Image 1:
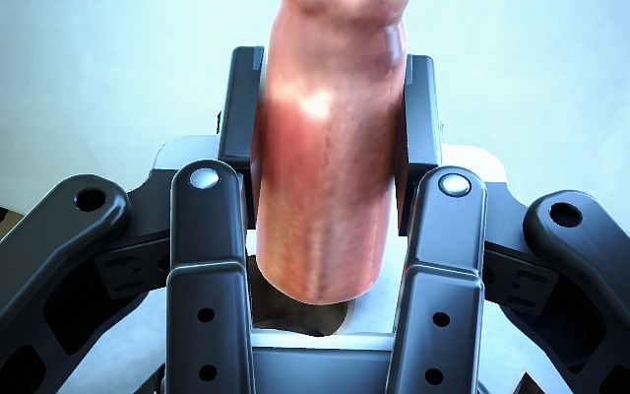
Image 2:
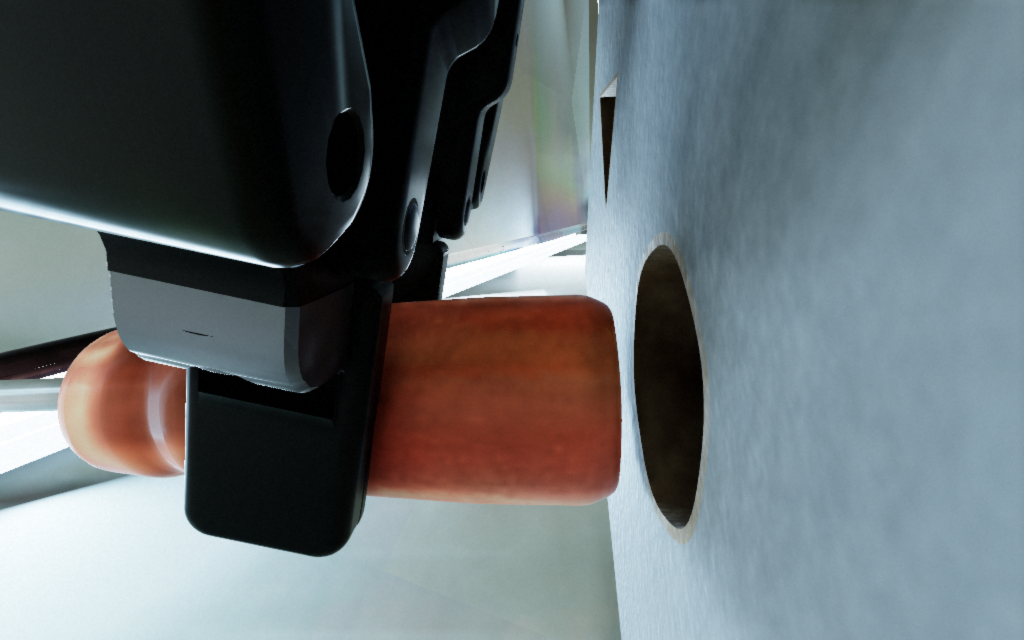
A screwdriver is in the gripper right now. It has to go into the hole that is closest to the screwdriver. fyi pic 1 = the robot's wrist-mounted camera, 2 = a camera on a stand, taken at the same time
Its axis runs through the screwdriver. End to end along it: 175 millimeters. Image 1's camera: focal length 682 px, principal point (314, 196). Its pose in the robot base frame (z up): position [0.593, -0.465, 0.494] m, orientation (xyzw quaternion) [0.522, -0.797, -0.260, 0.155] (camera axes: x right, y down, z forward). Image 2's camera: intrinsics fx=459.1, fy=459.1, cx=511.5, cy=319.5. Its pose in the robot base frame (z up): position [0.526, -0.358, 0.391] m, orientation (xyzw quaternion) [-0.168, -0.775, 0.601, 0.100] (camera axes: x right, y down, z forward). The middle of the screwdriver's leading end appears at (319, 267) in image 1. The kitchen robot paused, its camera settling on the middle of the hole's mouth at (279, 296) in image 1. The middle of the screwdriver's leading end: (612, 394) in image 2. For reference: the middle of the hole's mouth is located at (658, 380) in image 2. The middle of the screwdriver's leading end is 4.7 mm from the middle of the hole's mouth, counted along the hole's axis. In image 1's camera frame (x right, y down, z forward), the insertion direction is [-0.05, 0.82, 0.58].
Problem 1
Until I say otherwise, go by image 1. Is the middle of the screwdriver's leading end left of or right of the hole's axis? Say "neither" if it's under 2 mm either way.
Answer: right

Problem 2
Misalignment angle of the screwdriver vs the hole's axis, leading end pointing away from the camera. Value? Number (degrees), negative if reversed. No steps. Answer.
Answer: 0

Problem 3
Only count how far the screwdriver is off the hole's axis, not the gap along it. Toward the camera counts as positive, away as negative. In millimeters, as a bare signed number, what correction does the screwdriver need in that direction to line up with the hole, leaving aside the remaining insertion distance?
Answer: 6.4

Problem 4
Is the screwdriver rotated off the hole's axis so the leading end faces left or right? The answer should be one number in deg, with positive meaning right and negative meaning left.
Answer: -1
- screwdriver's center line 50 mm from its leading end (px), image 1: (334, 93)
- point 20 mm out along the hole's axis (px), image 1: (280, 234)
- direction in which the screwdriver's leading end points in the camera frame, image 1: [-0.06, 0.82, 0.58]
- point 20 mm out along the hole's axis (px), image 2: (510, 382)
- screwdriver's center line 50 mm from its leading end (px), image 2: (314, 397)
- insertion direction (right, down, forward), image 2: [1.00, -0.03, -0.08]
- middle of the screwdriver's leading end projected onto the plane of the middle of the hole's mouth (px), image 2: (642, 394)
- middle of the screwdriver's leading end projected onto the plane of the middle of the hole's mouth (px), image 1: (318, 280)

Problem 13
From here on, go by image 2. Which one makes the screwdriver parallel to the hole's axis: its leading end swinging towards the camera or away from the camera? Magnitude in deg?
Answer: away, 1°
